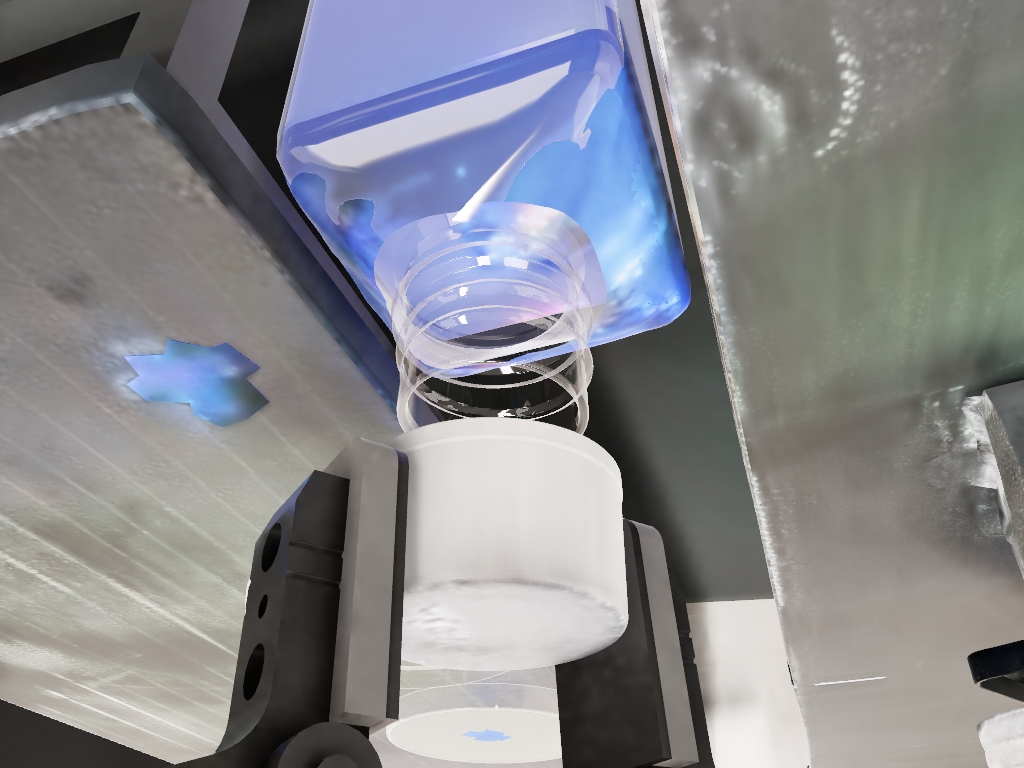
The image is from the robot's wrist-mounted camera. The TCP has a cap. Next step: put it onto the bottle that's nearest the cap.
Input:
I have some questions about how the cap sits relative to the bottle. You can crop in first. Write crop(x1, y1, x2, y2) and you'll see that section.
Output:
crop(280, 190, 770, 680)
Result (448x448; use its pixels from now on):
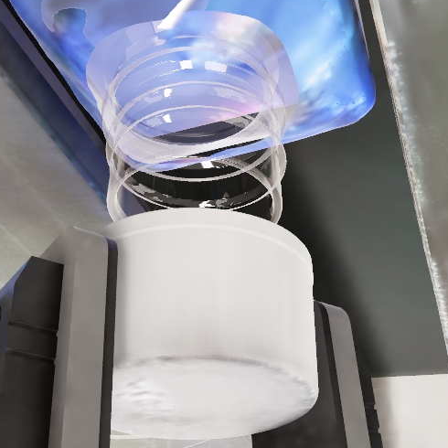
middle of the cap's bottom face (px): (193, 270)
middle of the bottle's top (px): (194, 211)
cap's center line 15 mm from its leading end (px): (192, 352)
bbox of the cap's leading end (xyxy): [73, 206, 311, 320]
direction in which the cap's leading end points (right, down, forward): [-0.01, -0.82, 0.57]
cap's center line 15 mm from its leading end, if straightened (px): (192, 351)
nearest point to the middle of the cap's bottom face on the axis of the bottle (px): (193, 287)
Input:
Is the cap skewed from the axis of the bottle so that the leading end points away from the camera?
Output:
no
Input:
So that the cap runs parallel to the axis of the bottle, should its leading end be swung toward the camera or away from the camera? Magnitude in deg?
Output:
away, 2 degrees
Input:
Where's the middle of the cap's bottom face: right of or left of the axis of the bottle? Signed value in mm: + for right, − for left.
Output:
0
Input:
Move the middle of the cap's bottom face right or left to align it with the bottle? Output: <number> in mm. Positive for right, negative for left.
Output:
0
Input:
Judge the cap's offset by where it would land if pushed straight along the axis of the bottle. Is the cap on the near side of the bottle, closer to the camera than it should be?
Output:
Yes
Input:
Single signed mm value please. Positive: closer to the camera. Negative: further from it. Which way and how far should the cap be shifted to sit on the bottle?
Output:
-6
